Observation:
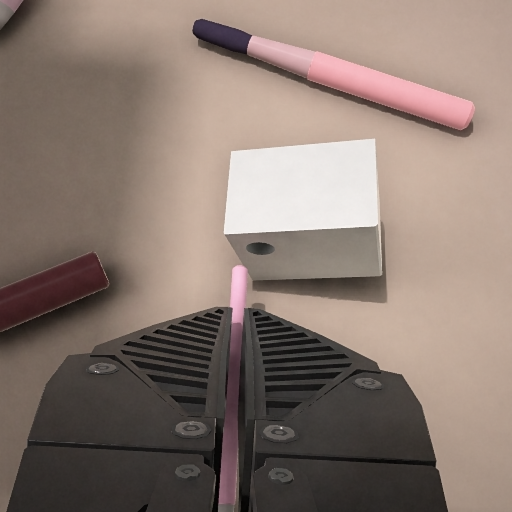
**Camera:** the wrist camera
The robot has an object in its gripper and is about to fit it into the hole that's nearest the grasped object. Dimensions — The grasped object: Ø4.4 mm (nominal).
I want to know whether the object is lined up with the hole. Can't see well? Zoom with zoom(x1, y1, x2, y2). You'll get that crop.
zoom(170, 220, 310, 360)
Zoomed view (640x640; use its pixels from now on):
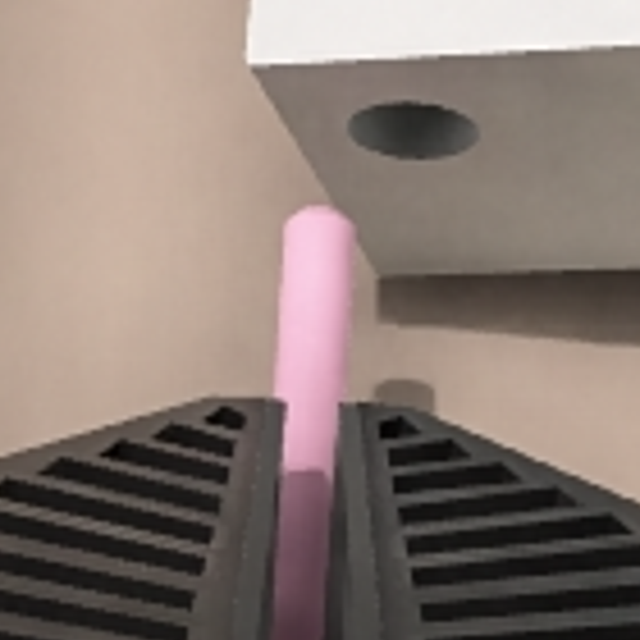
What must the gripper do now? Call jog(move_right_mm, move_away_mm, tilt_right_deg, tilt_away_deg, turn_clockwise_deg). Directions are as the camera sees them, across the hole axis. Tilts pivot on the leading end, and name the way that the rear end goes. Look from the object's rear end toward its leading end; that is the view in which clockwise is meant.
jog(5.4, -2.3, -1, 0, 0)
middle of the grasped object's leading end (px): (321, 215)
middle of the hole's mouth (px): (413, 131)
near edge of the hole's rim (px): (416, 102)
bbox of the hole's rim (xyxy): [346, 102, 479, 159]
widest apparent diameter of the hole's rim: 133 px
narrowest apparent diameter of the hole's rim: 57 px
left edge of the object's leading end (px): (286, 214)
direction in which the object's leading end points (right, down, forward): [0.04, -0.91, 0.42]
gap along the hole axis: 0.0052 m
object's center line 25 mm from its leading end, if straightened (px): (291, 605)
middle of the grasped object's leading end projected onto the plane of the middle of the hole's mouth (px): (326, 140)
